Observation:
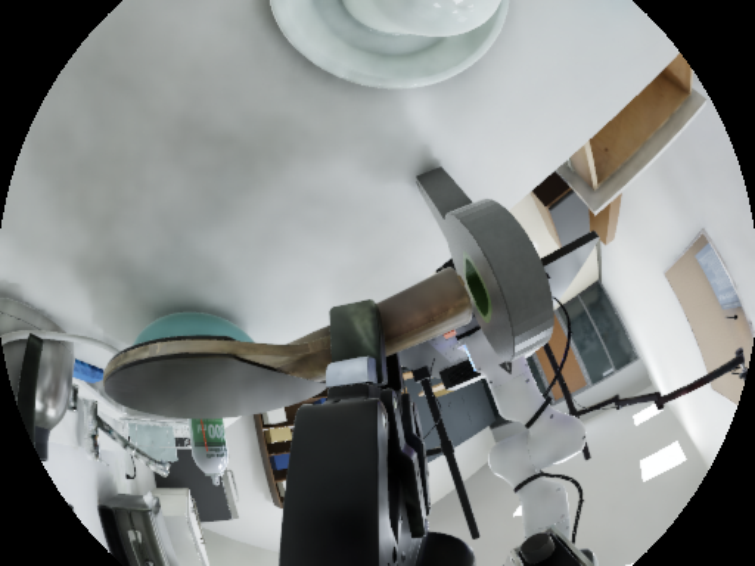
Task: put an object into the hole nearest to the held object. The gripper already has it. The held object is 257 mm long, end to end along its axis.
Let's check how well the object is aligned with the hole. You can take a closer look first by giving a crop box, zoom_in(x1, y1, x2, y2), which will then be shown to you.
zoom_in(260, 110, 580, 430)
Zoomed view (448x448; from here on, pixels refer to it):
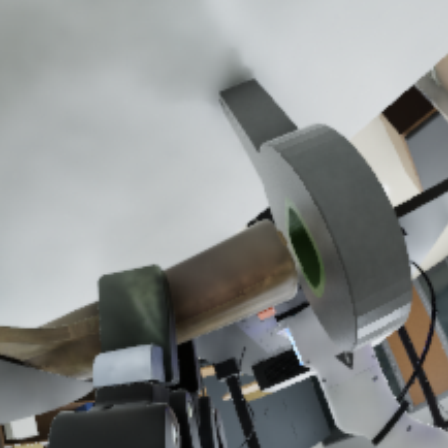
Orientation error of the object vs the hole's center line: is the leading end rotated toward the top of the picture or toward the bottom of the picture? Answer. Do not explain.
up
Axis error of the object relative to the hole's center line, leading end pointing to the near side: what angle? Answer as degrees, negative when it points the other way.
-1
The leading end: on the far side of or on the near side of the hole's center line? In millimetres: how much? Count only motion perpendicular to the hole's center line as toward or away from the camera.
Hard to tell from this view: probably between 18 mm to the near side and 1 mm to the near side. I'd look again from closer, or from another side.
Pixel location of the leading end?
(284, 257)
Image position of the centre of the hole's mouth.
(303, 249)
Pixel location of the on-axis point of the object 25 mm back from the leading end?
(221, 286)
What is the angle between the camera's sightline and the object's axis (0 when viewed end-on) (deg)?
80
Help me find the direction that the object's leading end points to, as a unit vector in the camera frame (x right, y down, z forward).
[0.91, -0.41, -0.10]
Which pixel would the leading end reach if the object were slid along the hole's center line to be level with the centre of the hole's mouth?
(305, 248)
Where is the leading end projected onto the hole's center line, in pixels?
(282, 258)
